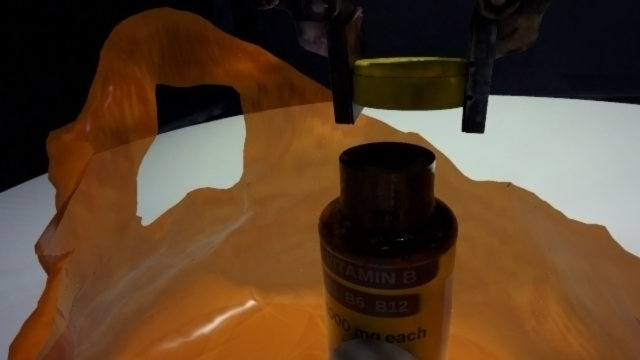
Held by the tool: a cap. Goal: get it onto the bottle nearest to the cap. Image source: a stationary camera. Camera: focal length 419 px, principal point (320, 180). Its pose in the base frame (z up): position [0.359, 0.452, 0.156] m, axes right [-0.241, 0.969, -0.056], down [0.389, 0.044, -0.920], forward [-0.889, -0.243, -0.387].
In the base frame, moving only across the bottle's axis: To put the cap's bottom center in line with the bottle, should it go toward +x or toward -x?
+x
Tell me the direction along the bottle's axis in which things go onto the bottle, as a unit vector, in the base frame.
[0.00, 0.00, -1.00]
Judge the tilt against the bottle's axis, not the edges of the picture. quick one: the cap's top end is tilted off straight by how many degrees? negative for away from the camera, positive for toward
-5°
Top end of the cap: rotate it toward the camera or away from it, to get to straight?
Toward
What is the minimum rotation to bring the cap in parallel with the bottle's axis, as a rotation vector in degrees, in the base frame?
[1, 5, 0]
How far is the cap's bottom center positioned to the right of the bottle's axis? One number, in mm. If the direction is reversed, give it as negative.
8
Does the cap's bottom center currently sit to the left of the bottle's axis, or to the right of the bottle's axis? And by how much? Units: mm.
right, 8 mm
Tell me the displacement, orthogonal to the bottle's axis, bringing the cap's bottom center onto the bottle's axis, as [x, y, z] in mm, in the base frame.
[16.5, -6.4, 0.0]
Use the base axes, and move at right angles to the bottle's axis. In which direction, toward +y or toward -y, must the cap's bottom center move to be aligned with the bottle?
-y
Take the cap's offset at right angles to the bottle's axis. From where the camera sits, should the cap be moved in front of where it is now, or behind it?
in front
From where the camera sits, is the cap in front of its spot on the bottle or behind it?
behind
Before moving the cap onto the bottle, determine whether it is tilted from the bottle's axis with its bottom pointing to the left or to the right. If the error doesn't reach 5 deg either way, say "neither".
neither
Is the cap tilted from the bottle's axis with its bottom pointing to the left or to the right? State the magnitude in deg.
left, 1 deg
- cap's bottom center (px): (409, 102)
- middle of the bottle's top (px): (386, 156)
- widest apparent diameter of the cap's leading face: 113 px
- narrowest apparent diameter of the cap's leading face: 15 px
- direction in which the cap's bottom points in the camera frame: [0.02, 0.95, 0.31]
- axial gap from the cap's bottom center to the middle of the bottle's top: 15 mm
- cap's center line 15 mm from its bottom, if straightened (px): (410, 59)
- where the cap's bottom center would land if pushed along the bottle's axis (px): (408, 141)
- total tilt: 5 deg
